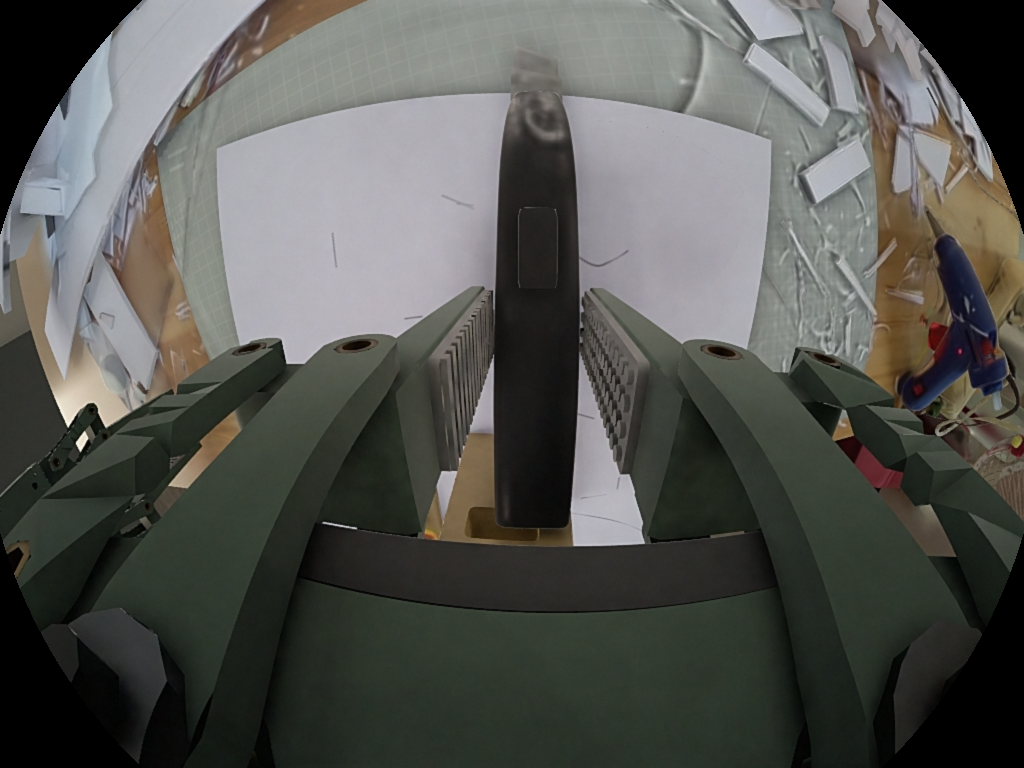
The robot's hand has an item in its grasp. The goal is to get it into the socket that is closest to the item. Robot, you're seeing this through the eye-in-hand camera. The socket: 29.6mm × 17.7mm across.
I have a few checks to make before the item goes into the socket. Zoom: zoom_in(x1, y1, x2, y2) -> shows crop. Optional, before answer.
zoom_in(380, 240, 760, 620)
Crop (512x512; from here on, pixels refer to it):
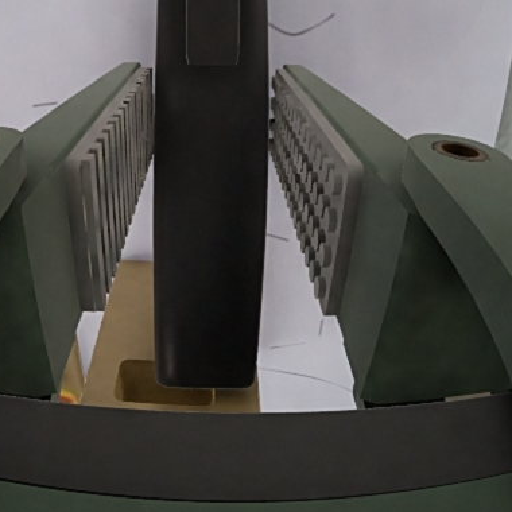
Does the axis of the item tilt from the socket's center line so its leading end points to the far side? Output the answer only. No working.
No
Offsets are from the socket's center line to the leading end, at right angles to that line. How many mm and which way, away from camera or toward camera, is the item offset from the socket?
1.1 mm away from the camera.
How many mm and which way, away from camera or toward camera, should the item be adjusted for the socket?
1.1 mm toward the camera.
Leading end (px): [205, 374]
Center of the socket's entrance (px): [165, 381]
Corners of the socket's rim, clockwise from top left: [120, 358], [214, 363], [214, 406], [111, 400]
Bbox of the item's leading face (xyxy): [155, 358, 254, 391]
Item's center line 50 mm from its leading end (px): [209, 214]
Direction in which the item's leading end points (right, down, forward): [0.00, 0.97, 0.25]
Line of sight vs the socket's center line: 42 degrees
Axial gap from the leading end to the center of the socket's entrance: 2.5 mm
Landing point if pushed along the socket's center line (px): [204, 380]
